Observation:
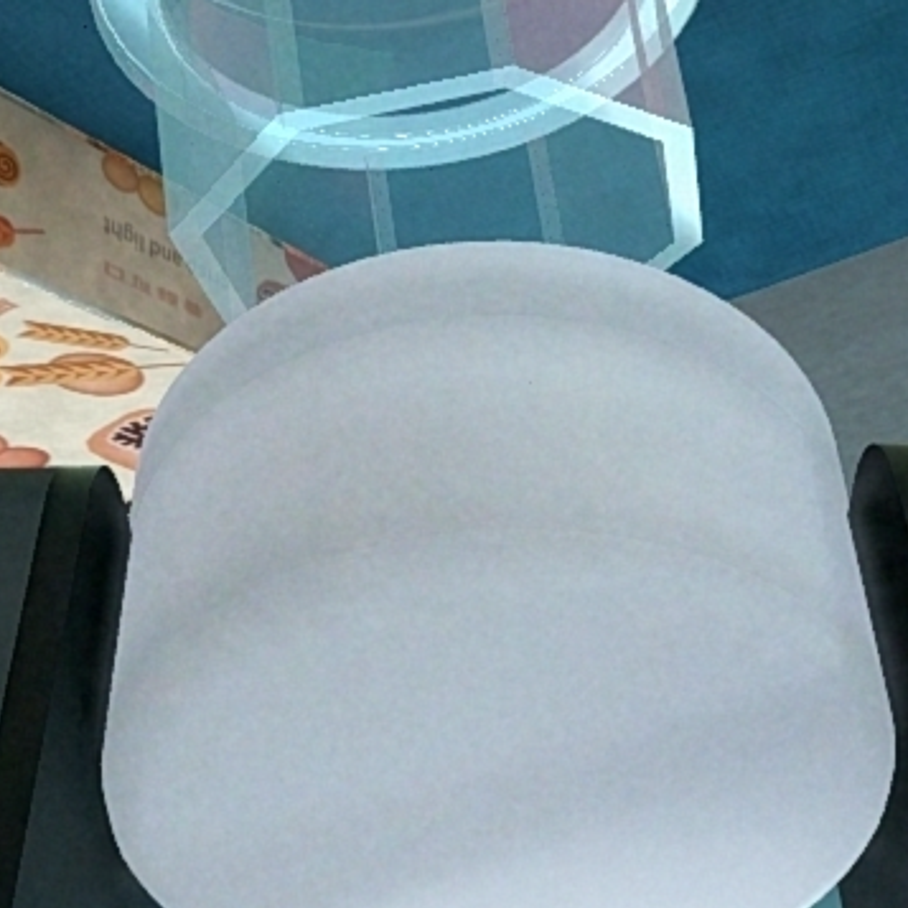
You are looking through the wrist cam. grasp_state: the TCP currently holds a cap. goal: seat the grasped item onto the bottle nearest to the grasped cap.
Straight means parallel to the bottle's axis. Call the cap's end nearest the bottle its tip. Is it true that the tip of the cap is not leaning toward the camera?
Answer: Yes
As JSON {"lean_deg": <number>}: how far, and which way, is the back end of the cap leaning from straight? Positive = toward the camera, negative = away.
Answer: {"lean_deg": 21}
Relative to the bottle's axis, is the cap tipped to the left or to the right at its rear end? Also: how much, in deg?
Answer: 4 degrees left
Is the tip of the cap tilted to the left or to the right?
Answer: The tip is tilted to the right.
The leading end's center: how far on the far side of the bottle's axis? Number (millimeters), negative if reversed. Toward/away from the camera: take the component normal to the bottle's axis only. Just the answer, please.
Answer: 0.0
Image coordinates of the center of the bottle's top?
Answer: (449, 240)
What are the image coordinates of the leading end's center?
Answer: (491, 519)
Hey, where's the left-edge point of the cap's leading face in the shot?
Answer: (145, 551)
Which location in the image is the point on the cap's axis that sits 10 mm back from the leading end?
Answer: (499, 690)
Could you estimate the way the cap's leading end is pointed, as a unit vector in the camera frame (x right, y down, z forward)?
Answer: [-0.07, -0.76, 0.65]
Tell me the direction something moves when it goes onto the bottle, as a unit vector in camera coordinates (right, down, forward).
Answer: [-0.15, -0.93, 0.33]
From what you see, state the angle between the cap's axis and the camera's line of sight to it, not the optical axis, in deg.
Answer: 47
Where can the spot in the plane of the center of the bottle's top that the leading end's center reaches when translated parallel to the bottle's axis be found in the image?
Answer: (450, 240)
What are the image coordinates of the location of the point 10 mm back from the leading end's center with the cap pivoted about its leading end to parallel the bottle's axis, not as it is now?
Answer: (522, 726)
